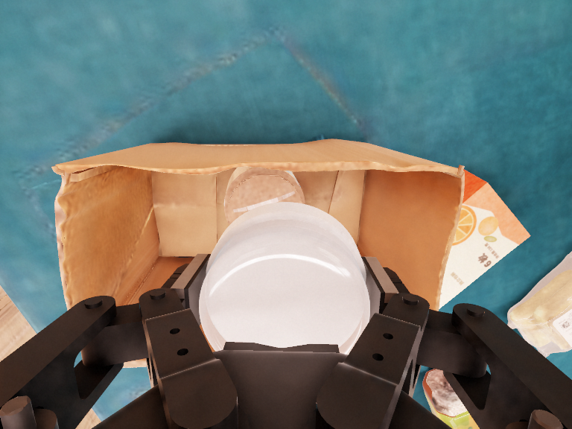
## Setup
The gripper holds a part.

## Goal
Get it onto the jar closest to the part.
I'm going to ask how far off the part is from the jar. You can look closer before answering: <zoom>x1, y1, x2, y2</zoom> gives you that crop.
<zoom>110, 40, 430, 360</zoom>
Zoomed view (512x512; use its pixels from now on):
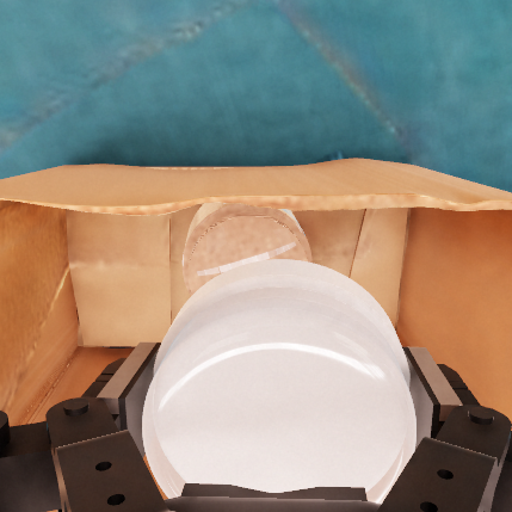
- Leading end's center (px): (282, 372)
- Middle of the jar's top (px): (249, 276)
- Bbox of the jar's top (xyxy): [188, 217, 308, 331]
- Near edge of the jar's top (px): (238, 217)
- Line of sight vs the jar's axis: 20°
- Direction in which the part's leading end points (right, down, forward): [0.03, -0.33, 0.94]
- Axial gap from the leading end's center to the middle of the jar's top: 110.1 mm
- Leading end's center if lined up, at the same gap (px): (267, 400)
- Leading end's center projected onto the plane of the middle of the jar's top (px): (258, 258)
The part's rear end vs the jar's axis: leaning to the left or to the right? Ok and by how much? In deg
8° left
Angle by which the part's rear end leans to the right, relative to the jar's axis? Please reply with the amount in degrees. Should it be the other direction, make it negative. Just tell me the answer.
-8
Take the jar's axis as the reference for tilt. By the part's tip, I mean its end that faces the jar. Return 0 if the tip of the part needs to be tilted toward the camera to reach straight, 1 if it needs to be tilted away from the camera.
0
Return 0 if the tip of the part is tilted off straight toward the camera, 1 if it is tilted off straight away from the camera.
1
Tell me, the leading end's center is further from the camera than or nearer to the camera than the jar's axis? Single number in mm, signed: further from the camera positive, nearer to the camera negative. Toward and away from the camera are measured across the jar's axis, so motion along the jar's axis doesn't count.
-8.7
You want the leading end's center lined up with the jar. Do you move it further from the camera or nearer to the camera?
Further
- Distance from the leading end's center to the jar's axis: 10.4 mm
